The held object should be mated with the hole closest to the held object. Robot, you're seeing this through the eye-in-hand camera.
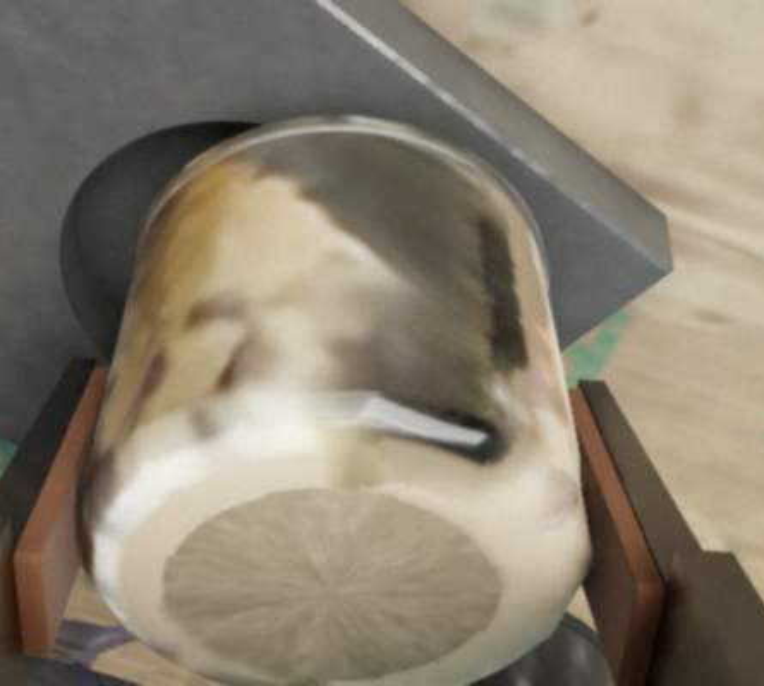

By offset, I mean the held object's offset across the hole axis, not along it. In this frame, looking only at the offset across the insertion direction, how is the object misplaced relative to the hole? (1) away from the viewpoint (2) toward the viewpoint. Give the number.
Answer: 2

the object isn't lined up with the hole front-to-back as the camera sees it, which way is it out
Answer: forward, toward the camera

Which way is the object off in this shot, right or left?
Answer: It's off to the right.

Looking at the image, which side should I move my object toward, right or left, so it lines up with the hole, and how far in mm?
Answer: Left, 14.4 mm

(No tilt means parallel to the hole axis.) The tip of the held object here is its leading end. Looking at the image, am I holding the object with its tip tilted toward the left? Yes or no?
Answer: Yes

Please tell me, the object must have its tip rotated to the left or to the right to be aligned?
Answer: To the right.
